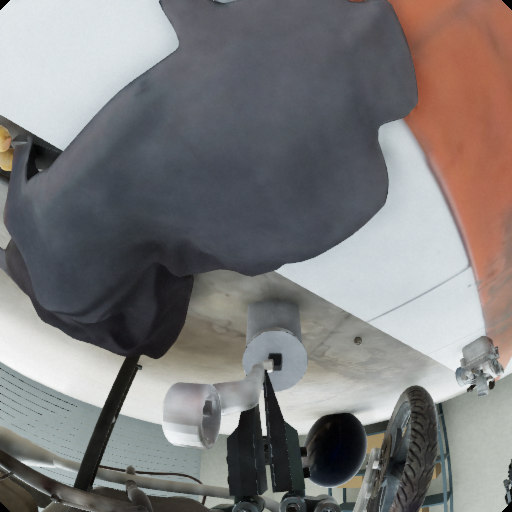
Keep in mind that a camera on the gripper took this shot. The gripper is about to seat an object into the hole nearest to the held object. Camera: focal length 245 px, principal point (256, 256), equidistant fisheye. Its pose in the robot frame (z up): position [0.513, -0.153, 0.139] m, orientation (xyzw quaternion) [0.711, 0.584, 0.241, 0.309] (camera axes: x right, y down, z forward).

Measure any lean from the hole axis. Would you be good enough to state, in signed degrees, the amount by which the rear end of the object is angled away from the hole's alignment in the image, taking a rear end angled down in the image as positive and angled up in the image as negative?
-11°
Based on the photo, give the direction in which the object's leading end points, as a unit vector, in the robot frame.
[0.92, -0.14, -0.37]
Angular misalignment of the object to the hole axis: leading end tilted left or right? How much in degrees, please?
0°
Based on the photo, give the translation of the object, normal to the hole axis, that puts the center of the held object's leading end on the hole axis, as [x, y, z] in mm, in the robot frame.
[-0.6, 4.9, -2.1]
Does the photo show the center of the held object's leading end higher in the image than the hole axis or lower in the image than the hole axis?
Lower
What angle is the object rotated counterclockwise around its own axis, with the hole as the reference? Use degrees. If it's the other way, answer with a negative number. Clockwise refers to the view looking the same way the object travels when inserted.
4
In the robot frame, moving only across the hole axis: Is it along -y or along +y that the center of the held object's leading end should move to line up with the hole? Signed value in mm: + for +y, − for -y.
4.9
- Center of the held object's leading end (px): (269, 365)
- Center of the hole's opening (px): (275, 362)
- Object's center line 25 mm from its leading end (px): (269, 367)
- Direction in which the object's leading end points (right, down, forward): [0.06, 0.38, 0.92]
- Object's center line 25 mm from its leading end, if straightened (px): (269, 374)
